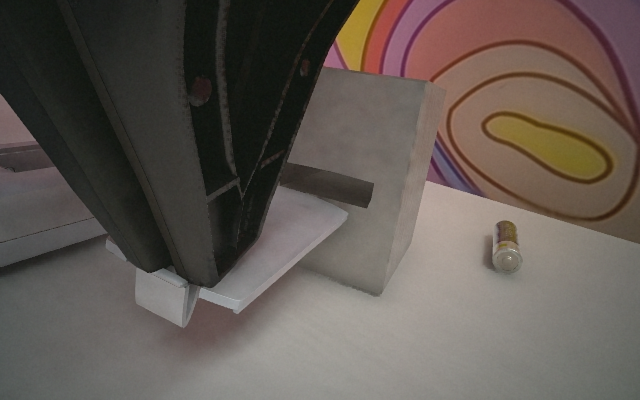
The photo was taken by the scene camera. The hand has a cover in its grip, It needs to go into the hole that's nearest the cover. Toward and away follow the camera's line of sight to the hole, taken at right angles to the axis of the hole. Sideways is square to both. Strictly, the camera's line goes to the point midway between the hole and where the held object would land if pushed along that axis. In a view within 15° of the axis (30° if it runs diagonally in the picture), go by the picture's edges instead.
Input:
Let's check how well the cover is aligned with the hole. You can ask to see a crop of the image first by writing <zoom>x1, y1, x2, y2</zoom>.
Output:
<zoom>70, 10, 430, 370</zoom>
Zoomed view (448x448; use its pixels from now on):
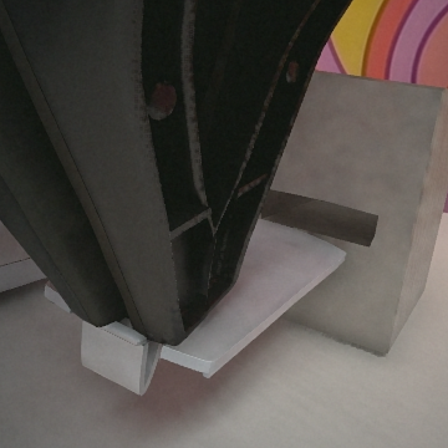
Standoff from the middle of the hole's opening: 1.6 mm
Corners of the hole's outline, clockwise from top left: [262, 186], [379, 213], [372, 248], [258, 218]
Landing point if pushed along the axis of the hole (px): [303, 234]
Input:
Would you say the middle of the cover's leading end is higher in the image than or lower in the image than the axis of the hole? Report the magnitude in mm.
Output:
2.8 mm lower
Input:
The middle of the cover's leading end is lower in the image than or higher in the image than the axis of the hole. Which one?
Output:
Lower
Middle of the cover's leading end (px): [300, 236]
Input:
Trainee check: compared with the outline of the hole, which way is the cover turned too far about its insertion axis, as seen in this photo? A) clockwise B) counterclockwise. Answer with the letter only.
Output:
A
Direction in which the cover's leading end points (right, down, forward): [0.33, -0.18, 0.93]
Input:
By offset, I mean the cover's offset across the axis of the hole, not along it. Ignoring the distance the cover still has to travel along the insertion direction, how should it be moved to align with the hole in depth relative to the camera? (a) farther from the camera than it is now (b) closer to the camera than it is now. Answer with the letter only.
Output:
b
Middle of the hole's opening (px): [315, 216]
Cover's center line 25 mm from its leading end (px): [254, 260]
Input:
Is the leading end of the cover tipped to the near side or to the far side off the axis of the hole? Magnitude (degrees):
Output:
4 degrees to the far side
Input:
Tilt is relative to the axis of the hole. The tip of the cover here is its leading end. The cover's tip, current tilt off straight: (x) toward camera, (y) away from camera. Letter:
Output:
y
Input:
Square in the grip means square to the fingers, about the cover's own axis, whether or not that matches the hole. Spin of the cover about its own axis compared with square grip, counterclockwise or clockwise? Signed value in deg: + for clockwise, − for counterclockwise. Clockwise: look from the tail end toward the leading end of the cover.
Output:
+5
